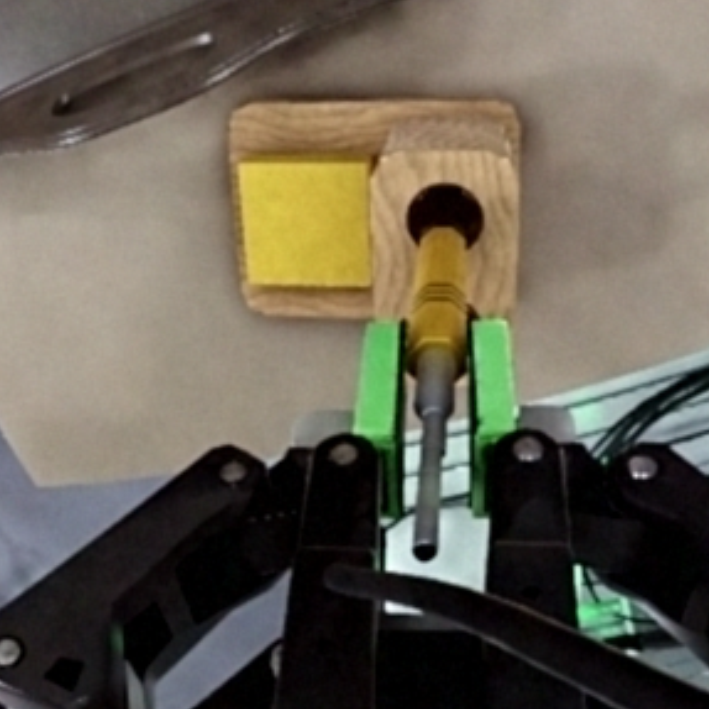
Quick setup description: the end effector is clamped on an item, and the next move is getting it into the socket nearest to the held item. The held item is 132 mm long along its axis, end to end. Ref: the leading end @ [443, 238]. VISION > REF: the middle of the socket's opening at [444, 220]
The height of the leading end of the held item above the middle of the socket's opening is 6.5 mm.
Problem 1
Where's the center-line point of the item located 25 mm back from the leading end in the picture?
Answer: [441, 271]
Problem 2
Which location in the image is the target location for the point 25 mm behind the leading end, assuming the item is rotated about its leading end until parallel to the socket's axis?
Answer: [441, 269]
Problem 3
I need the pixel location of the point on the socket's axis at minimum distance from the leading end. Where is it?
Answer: [444, 226]
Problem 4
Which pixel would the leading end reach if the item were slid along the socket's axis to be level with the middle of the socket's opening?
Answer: [444, 231]
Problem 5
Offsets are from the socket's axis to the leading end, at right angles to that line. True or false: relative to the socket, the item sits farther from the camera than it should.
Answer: True
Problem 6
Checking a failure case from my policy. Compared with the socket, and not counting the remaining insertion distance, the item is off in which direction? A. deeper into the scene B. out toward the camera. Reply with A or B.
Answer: A
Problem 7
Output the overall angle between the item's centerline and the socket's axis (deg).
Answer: 1 degree
